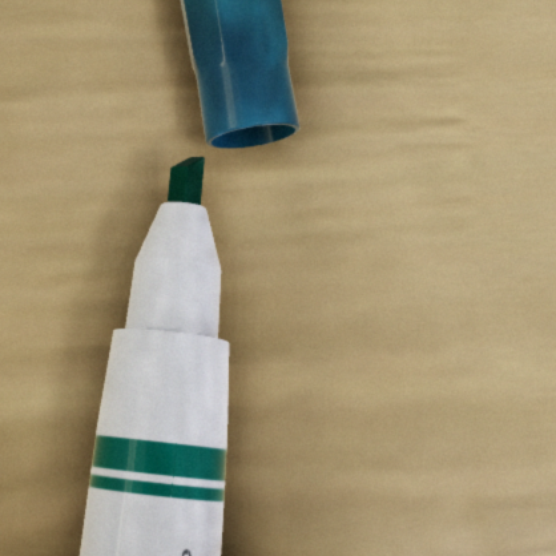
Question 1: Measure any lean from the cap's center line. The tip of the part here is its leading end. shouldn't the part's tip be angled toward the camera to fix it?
yes
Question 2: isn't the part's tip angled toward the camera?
no
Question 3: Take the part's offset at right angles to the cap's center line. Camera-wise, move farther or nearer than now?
Farther
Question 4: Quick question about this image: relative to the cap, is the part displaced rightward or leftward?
It's displaced leftward.
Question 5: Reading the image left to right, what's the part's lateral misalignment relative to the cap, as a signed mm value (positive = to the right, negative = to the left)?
-9.4 mm
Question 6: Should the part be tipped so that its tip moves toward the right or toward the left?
Its tip should move toward the left.
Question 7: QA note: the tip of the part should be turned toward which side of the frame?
Left
